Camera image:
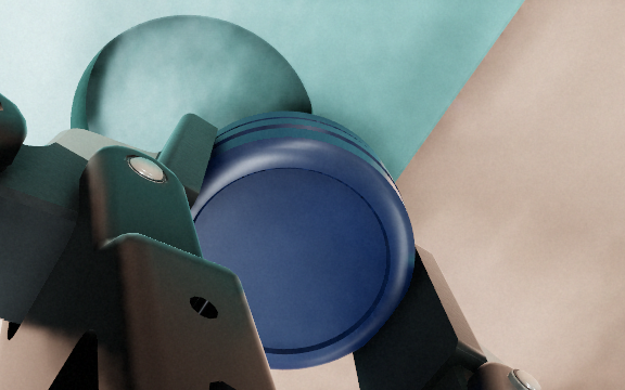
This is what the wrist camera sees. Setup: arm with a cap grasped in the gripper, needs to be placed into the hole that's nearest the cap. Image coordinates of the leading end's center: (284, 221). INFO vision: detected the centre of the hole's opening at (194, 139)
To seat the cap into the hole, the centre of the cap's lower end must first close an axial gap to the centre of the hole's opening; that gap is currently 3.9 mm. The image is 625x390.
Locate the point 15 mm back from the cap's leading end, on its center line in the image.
(286, 254)
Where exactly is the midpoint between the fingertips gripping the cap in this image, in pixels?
(285, 224)
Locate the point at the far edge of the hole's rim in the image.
(190, 244)
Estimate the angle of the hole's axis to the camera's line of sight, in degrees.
22
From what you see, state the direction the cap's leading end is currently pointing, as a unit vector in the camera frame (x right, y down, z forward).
[-0.03, -0.38, 0.93]
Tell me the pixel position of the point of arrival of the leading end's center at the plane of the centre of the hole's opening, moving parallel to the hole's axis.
(283, 212)
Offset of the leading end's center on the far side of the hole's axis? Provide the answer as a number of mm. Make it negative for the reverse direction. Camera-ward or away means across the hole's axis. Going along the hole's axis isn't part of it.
14.3
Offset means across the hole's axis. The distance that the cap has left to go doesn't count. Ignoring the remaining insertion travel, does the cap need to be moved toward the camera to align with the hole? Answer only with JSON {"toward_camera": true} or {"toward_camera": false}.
{"toward_camera": true}
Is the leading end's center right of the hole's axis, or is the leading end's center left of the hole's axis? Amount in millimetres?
18.7 mm right
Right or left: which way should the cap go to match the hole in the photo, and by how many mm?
Left, 18.7 mm
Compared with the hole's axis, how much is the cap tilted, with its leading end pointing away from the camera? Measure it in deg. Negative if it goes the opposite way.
6
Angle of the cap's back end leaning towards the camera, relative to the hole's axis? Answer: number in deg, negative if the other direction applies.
6
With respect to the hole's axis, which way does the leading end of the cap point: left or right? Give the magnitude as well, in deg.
1 degree right
